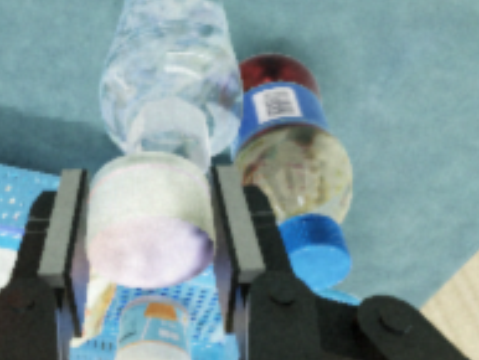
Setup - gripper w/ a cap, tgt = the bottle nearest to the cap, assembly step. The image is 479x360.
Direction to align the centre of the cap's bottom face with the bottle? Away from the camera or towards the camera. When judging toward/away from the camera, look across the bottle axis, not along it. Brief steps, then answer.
Leading end at (149, 193), bottle at (169, 160)
Gap along the axis ≈ 23.1 mm
Pushed straight on, it lands at (153, 144)
Its miss has a component of 15.2 px towards the camera
Scale that way ≈ 2.58 px/mm
Offset = 15.2 / 2.58 = 5.9 mm
Answer: away

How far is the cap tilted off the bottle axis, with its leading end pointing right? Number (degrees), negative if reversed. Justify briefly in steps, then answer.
Leading end at (149, 193)
20 mm back along its center line: (151, 256)
If it were straight, that would be at (144, 249)
The difference has a component of 6.7 px right
At about 4.19 px/mm, that's 6.7 / 4.19 = 1.6 mm
Its rear end leans asin(1.6 / 20) = 5° that way, so its leading end points left
Answer: -5

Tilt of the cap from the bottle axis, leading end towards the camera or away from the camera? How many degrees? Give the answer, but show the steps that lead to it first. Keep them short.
Leading end at (149, 193)
20 mm back along its center line: (151, 256)
If it were straight, that would be at (144, 249)
The difference has a component of 7.4 px away from the camera
At about 2.84 px/mm, that's 7.4 / 2.84 = 2.6 mm
Its rear end leans asin(2.6 / 20) = 7° that way, so its leading end points towards the camera
Answer: towards, 7°
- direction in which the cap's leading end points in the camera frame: [-0.02, -0.70, 0.71]
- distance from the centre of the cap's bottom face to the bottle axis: 7.8 mm
